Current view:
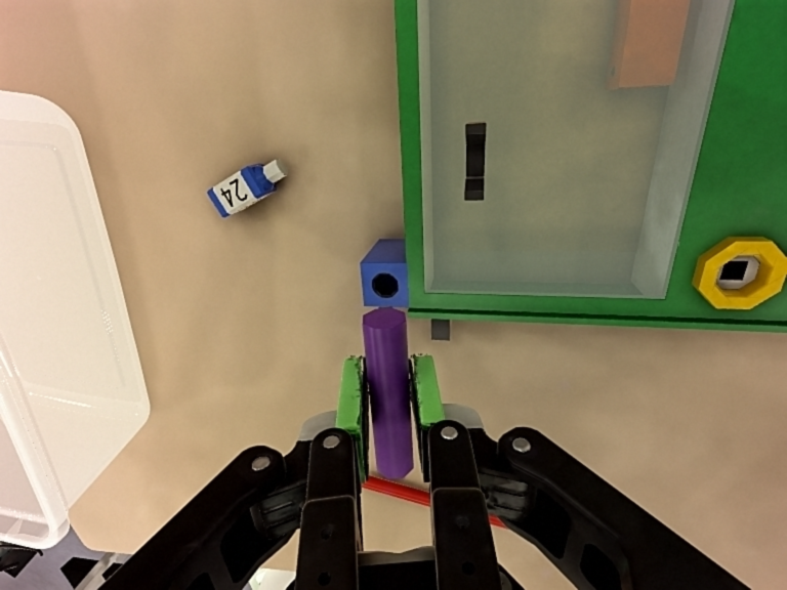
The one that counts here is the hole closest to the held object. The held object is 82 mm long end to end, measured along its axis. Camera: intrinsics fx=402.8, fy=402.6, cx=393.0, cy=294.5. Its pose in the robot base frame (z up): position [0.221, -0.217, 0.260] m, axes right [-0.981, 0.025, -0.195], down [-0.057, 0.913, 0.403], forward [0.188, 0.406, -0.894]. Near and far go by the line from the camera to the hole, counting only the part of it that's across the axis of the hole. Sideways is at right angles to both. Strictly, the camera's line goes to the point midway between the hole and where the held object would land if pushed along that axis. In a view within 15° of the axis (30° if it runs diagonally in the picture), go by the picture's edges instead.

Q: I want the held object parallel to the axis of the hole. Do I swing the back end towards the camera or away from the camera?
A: away

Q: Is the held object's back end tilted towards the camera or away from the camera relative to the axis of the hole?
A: towards

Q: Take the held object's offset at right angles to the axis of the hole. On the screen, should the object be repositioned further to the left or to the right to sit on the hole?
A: It should be repositioned further to the left.

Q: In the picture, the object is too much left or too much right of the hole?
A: Too much right

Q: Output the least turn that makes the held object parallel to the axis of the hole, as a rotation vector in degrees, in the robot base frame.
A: [0, 13, 0]

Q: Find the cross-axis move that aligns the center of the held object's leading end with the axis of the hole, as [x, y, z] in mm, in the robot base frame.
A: [4.2, -7.3, 0.0]

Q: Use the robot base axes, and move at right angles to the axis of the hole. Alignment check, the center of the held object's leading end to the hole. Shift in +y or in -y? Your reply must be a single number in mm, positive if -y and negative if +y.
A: 7.3

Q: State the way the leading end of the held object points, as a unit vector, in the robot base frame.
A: [0.23, 0.00, -0.97]

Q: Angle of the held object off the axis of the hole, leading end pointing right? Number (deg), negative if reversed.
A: -12

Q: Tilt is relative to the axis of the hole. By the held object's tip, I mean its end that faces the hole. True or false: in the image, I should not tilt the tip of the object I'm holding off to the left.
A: True

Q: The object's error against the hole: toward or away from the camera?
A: Away

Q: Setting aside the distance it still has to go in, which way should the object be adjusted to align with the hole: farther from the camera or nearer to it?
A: Nearer

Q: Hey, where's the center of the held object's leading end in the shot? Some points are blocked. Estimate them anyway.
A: (385, 311)

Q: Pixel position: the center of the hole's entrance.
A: (385, 285)

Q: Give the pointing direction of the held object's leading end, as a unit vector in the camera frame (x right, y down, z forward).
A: [-0.04, -0.40, 0.91]

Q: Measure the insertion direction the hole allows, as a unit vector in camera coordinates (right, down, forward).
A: [0.19, -0.40, 0.89]

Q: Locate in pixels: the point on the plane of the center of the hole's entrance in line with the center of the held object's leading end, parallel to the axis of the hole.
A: (392, 297)

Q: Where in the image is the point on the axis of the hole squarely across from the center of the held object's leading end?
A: (377, 298)

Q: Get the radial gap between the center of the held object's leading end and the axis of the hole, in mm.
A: 8.5 mm
